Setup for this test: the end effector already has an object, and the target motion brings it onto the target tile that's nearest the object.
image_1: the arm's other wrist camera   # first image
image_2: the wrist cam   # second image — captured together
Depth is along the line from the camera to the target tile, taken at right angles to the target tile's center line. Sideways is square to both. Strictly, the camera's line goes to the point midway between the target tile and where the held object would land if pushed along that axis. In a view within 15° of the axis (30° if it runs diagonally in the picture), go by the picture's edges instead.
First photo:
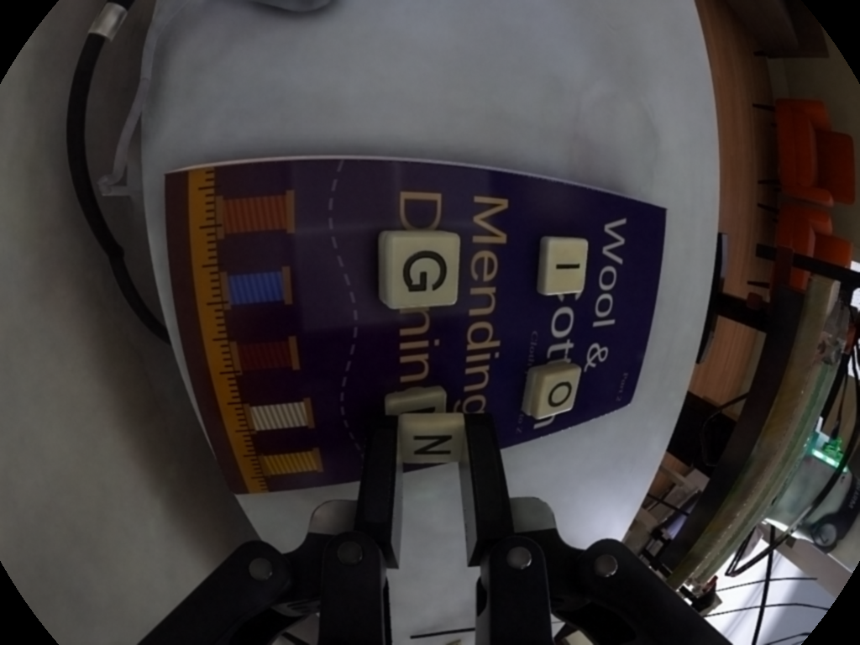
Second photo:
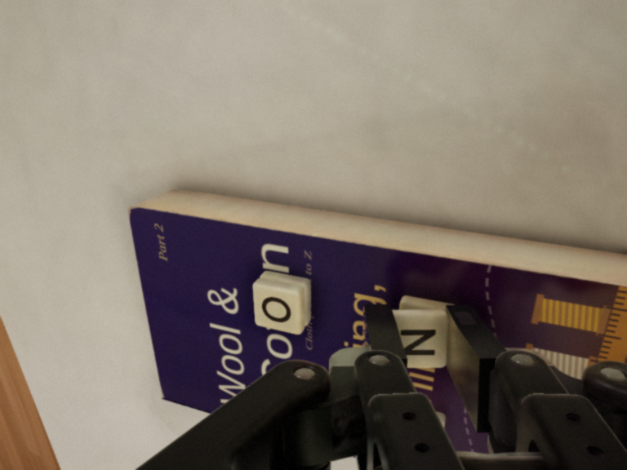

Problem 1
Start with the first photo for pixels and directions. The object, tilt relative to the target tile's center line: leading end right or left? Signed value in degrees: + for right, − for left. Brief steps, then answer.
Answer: Leading end at (431, 434)
10 mm back along its center line: (432, 460)
If it were straight, that would be at (444, 454)
The difference has a component of 13.0 px left
At about 3.51 px/mm, that's 13.0 / 3.51 = 3.7 mm
Its tail end leans asin(3.7 / 10) = 22° that way, so its leading end points right
Final answer: 22

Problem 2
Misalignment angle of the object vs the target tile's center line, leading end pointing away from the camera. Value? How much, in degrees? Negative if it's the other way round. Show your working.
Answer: Leading end at (431, 434)
10 mm back along its center line: (432, 460)
If it were straight, that would be at (444, 454)
The difference has a component of 0.9 px away from the camera
At about 2.38 px/mm, that's 0.9 / 2.38 = 0.4 mm
Its tail end leans asin(0.4 / 10) = 2° that way, so its leading end points towards the camera
Final answer: -2

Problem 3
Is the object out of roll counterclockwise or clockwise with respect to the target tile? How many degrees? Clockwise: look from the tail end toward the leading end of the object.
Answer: Counterclockwise, 3°

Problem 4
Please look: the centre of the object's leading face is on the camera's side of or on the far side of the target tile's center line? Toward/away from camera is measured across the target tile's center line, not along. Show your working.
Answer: The first photo: leading end at (431, 434), target tile at (418, 421)
The second photo: leading end at (415, 336), target tile at (425, 329)
Let g be the gap along the axis, d the offset away from the first photo's camera, and s the offset to the right in the first photo
s ≈ 1.5 mm
In the first photo it looks 5.5 mm out along the axis: 0.64 g + 0.77 d - 0.01 s = 5.5
In the second photo it looks 3.0 mm out along the axis: 0.59 g - 0.67 d + 0.45 s = 3.0
Solving: g = 6.2 mm, d = 2.0 mm
Final answer: Far side

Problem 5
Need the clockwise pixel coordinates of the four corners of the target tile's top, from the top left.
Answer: (387, 400), (448, 390), (445, 439), (389, 450)

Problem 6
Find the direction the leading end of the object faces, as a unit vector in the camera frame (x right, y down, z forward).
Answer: [-0.02, -0.49, 0.87]

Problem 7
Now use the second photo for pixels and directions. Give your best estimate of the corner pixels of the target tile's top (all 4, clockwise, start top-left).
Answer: (398, 300), (457, 311), (451, 358), (395, 346)

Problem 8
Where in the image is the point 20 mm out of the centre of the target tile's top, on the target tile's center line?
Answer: (414, 366)

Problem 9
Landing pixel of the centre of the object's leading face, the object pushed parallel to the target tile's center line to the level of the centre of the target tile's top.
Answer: (419, 325)

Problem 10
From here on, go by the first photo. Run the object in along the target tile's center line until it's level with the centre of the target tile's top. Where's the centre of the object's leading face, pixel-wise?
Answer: (425, 423)

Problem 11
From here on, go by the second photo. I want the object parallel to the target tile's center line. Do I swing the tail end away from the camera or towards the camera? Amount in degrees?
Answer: Away, 14°

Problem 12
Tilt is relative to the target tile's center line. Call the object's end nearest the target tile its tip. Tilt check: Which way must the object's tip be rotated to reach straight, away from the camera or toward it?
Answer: The tip must be rotated 14° toward the camera.
